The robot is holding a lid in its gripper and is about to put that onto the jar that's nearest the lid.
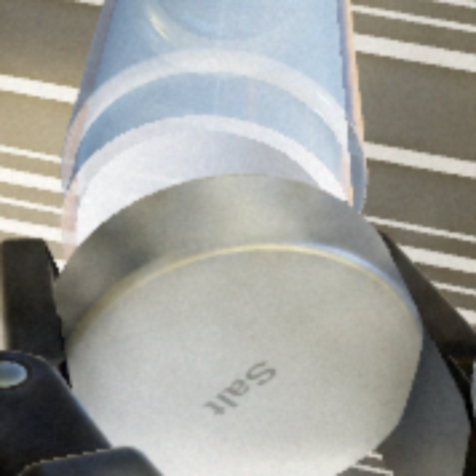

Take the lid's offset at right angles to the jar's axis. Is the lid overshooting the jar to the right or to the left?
right
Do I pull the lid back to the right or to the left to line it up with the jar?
left
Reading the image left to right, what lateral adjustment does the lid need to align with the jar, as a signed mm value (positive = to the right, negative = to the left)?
-3 mm
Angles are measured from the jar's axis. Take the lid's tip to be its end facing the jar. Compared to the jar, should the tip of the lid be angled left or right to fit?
Right.
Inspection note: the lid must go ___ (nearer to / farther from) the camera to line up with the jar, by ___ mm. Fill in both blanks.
Nearer to, 3 mm
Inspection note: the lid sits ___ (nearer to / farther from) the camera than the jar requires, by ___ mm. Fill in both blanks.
Farther from, 3 mm
